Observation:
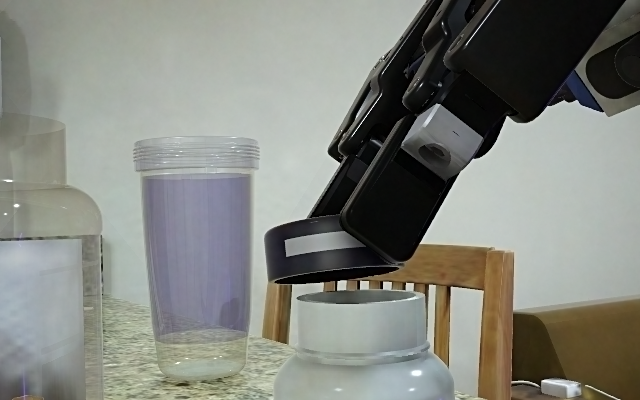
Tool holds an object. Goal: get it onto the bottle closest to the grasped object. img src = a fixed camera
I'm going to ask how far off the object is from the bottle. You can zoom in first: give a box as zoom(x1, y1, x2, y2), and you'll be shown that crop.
zoom(220, 110, 480, 370)
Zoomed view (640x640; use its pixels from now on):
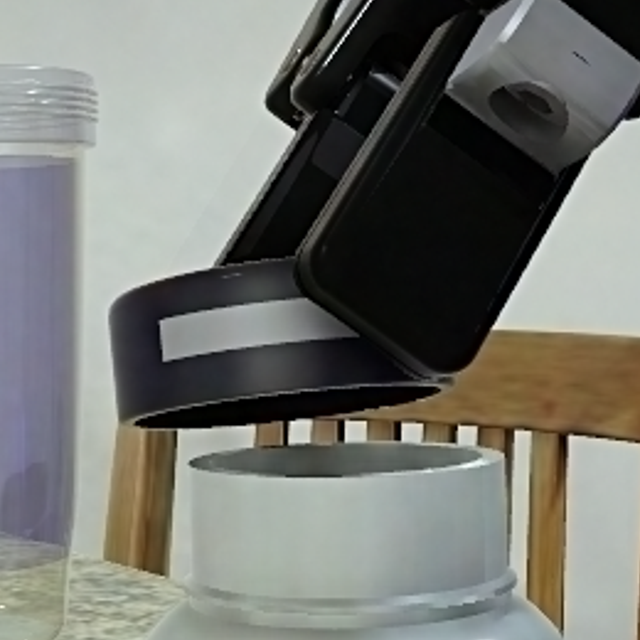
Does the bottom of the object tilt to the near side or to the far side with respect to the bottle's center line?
Near side
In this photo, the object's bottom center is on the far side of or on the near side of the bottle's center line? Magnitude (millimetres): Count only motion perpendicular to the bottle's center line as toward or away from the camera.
Can't tell exactly from this view: probably between 0.0 mm and 11.0 mm to the far side. I'd look again from closer, or from another side.
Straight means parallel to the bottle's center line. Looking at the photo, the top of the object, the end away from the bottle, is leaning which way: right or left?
left
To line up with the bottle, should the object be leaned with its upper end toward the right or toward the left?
Its upper end should be leaned toward the right.
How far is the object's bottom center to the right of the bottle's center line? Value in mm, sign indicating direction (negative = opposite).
-6.5
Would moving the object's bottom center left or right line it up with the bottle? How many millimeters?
6.5 mm right
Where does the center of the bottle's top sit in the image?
(345, 457)
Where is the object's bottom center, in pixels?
(287, 408)
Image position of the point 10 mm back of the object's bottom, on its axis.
(278, 323)
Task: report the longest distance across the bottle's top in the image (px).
317
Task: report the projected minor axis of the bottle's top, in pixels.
35
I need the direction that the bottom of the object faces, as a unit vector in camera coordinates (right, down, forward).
[0.11, 0.98, -0.19]
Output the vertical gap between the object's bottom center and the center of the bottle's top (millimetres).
5.3
